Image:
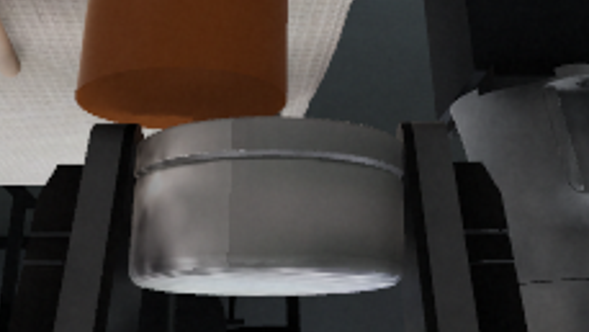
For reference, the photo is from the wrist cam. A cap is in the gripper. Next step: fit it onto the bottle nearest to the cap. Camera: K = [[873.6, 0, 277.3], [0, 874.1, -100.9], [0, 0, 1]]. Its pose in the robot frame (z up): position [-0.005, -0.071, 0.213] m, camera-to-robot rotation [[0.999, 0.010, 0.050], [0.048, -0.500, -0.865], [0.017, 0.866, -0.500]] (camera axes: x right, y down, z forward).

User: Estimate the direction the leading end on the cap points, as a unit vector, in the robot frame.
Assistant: [0.01, 0.03, -1.00]

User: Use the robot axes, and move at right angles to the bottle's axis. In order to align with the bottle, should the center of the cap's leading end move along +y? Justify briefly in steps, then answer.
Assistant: Move right ≈ -14.0 mm, along [1.00, -0.01, 0.00]
Move farther from the camera ≈ 3.8 mm, along [-0.01, -1.00, 0.00]
y: -14.0 × -0.01 + 3.8 × -1.0 = -3.7 mm
Answer: No

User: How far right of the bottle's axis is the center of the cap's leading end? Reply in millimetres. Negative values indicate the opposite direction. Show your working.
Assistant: Leading end at x=270, y=150, bottle at x=182, y=102
Gap along the axis ≈ 8.7 mm
Pushed straight on, it lands at x=269, y=95
Its miss has a component of 87.1 px right
Scale that way ≈ 6.24 px/mm
Offset = 87.1 / 6.24 = 14.0 mm
Answer: 14.0

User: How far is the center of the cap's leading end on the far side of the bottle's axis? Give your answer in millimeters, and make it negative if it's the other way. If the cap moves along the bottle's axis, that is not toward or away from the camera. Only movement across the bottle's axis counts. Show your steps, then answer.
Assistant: Leading end at x=270, y=150, bottle at x=182, y=102
Gap along the axis ≈ 8.7 mm
Pushed straight on, it lands at x=269, y=95
Its miss has a component of 7.2 px closer to the camera
Scale that way ≈ 1.89 px/mm
Offset = 7.2 / 1.89 = 3.8 mm
Answer: -3.8

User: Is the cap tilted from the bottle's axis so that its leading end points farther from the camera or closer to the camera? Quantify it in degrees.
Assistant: Closer, 1°

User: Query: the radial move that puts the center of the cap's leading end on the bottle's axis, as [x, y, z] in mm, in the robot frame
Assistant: [-14.0, -3.7, 0.0]
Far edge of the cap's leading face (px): x=264, y=176
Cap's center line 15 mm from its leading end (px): x=270, y=254
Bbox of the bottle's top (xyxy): [74, 66, 287, 130]
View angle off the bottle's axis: 73°
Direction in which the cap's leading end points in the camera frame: [0.00, -0.88, 0.48]
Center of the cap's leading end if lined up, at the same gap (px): x=180, y=156
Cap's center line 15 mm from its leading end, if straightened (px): x=271, y=254
